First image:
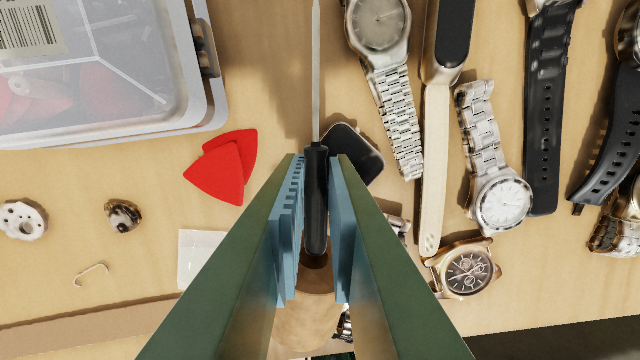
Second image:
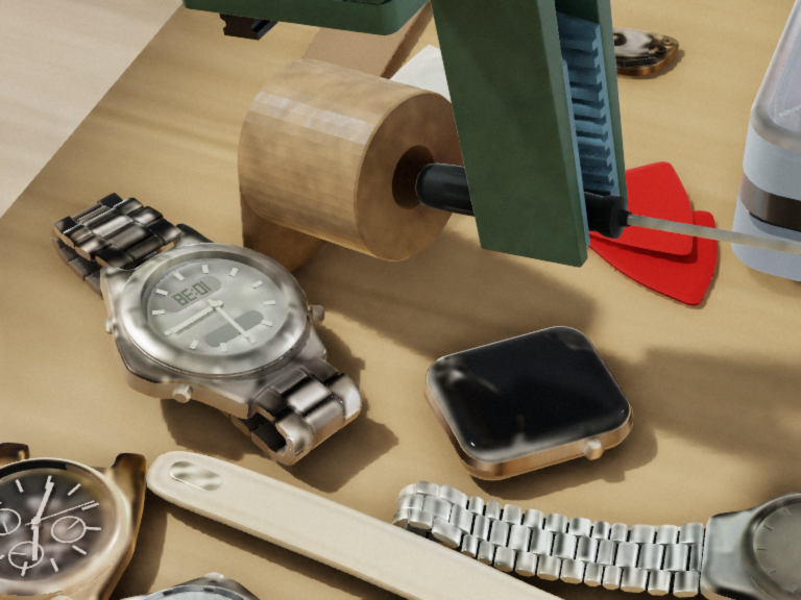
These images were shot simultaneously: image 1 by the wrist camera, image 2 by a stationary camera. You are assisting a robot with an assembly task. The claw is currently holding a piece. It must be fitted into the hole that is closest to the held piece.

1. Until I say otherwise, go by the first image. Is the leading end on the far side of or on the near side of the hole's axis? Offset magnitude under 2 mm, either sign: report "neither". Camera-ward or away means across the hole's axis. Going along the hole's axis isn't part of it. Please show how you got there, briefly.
The first image: leading end at [315, 250], hole at [313, 256]
The second image: leading end at [423, 183], hole at [413, 177]
Let g be the gap along the axis, d the offset away from the first image's camera, and s the offset to the right in the first image
s ≈ 0.5 mm
In the first image it looks 2.7 mm out along the axis: 0.74 g + 0.68 d = 2.7
In the second image it looks 0.7 mm across the axis (down is positive): 0.83 d + 0.56 s = 0.7
Solving: g = 3.2 mm, d = 0.5 mm
Answer: neither
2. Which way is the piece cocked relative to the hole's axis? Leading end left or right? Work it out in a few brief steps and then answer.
Leading end at [315, 250]
50 mm back along its center line: [315, 141]
If it were straight, that would be at [338, 143]
The difference has a component of 23.2 px left
At about 2.76 px/mm, that's 23.2 / 2.76 = 8.4 mm
Its back end leans asin(8.4 / 50) = 10° that way, so its leading end points right
Answer: Right
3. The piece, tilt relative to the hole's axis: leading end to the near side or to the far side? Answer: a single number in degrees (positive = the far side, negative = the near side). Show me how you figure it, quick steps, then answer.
Leading end at [315, 250]
50 mm back along its center line: [315, 141]
If it were straight, that would be at [338, 143]
The difference has a component of 0.7 px to the near side
At about 0.59 px/mm, that's 0.7 / 0.59 = 1.2 mm
Its back end leans asin(1.2 / 50) = 1° that way, so its leading end points to the far side
Answer: +1
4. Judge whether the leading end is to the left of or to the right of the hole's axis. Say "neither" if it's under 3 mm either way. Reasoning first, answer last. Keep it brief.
Leading end at [315, 250], hole at [313, 256]
Gap along the axis ≈ 3.2 mm
Pushed straight in, it lands at [314, 256]
Its miss has a component of 1.1 px right
Scale that way ≈ 2.18 px/mm
Offset = 1.1 / 2.18 = 0.5 mm
Answer: neither
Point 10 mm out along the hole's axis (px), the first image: [316, 239]
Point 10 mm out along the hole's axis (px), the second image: [448, 188]
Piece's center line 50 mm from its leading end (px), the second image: [629, 218]
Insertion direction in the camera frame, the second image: [-0.77, -0.27, 0.58]
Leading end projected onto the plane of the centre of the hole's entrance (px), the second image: [412, 180]
